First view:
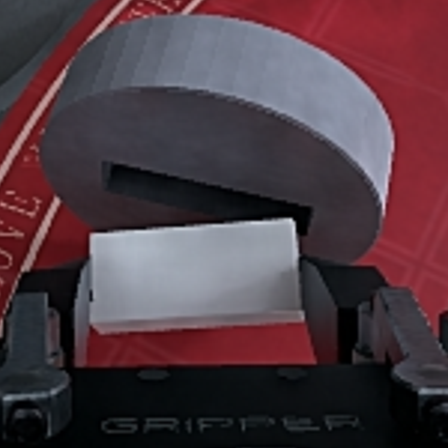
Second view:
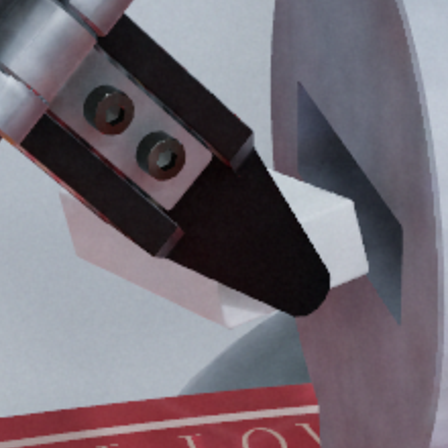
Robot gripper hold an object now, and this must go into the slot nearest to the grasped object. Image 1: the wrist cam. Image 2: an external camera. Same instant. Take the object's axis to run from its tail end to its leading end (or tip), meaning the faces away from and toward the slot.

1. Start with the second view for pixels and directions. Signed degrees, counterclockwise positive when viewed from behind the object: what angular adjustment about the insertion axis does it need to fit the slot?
-10.4
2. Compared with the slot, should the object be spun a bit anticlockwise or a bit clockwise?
clockwise
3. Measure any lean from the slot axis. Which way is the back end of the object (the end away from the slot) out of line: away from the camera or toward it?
Toward it
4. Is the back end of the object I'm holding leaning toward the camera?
Yes.
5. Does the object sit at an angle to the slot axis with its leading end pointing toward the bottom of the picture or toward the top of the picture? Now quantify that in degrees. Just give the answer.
up, 14.7°
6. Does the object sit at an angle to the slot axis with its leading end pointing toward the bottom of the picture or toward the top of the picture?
up
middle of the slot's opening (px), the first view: (204, 199)
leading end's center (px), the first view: (192, 232)
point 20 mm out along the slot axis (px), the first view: (186, 268)
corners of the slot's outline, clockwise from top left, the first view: (101, 159), (315, 208), (306, 237), (102, 190)
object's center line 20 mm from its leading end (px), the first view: (195, 312)
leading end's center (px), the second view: (276, 202)
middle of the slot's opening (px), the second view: (347, 198)
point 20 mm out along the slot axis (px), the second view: (211, 212)
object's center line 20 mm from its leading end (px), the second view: (154, 252)
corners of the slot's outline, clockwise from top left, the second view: (297, 78), (403, 228), (400, 327), (297, 171)
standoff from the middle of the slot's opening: 10.2 mm
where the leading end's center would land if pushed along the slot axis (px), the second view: (345, 195)
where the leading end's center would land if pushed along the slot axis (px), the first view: (201, 198)
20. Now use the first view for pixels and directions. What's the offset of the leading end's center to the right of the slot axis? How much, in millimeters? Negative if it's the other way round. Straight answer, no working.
-0.7
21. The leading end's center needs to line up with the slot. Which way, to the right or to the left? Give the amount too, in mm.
right, 0.7 mm
